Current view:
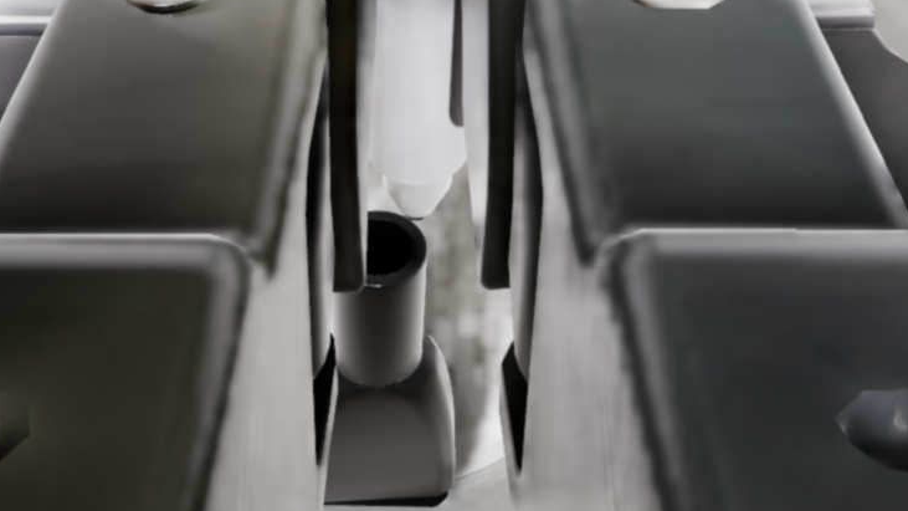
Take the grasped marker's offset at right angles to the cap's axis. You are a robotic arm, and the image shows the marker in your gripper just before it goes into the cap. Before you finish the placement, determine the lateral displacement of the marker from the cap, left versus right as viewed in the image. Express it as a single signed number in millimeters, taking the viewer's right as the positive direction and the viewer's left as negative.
+3.9 mm
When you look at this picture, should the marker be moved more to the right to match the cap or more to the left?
left
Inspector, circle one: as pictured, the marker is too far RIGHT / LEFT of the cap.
Right
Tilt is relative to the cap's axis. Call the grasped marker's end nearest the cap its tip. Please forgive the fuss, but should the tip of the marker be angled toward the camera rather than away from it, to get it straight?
Yes
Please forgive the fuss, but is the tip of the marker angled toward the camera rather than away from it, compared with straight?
No
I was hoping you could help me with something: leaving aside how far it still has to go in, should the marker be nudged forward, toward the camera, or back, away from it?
forward
